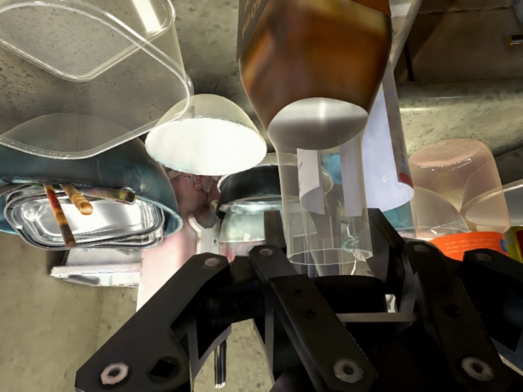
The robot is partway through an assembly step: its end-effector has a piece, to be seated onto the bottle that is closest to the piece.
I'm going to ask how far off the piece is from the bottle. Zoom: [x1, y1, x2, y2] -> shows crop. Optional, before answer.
[220, 200, 390, 370]
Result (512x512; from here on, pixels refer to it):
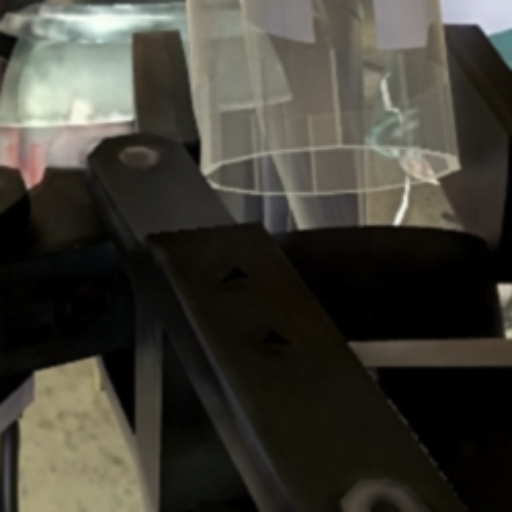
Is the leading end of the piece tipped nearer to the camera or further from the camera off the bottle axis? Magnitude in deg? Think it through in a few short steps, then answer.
If it were straight, the piece would be seen about 84° from end-on
It's seen about 80° from end-on
Its back end leans 84 - 80 = 4° nearer to the camera, so its leading end points further from the camera
=> 4° further
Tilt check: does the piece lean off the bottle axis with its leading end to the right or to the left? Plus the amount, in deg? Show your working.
Leading end at [332, 257]
10 mm back along its center line: [340, 335]
If it were straight, that would be at [339, 335]
The difference has a component of 1.5 px to the right
At about 7.74 px/mm, that's 1.5 / 7.74 = 0.2 mm
Its back end leans asin(0.2 / 10) = 1° that way, so its leading end points to the left
=> 1° left
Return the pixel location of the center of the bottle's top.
[325, 172]
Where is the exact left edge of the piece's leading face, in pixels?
[181, 266]
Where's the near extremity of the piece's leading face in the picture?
[330, 226]
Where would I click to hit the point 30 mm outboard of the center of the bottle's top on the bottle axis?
[345, 410]
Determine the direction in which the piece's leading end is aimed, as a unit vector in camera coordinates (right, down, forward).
[-0.03, -0.91, 0.41]
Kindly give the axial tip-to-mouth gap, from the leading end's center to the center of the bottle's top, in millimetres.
10.8
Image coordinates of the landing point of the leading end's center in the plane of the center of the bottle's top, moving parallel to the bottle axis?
[326, 177]
